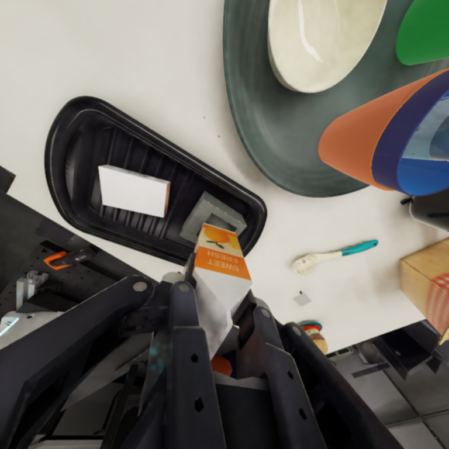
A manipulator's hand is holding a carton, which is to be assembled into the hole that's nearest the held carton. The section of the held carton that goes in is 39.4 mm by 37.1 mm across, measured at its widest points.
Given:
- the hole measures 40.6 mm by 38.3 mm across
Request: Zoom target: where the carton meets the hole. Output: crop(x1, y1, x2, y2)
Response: crop(50, 100, 320, 370)
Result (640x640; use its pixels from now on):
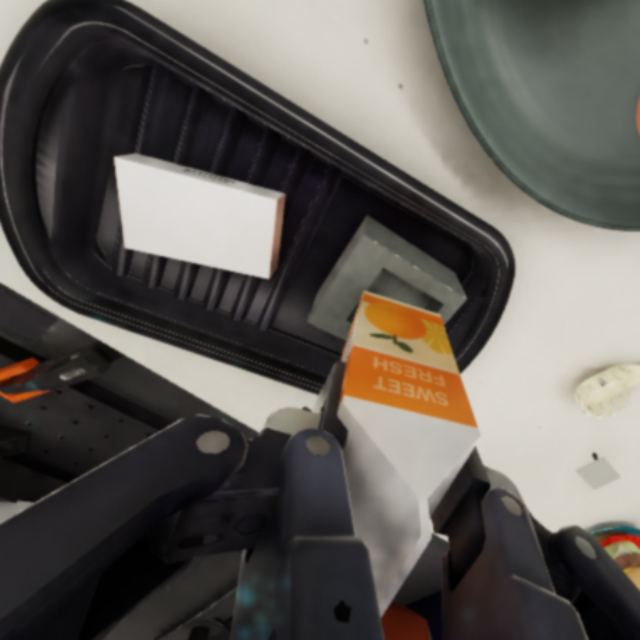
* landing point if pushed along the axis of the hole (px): (390, 312)
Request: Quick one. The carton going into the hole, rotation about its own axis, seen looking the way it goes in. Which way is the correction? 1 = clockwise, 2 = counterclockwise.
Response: 1
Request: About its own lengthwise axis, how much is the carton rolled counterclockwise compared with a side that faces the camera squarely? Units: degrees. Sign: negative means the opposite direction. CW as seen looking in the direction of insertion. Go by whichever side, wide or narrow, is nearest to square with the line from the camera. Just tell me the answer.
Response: -19
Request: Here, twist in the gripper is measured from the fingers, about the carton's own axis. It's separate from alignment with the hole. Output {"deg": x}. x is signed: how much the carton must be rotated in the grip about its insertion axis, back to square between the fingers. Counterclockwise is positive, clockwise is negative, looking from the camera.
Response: {"deg": -7}
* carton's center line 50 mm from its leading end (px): (390, 404)
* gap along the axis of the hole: 20.2 mm
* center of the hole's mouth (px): (395, 312)
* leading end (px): (390, 334)
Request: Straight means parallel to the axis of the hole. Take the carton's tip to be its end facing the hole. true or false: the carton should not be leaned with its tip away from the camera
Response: true
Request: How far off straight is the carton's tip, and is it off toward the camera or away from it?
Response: 5°, away from the camera
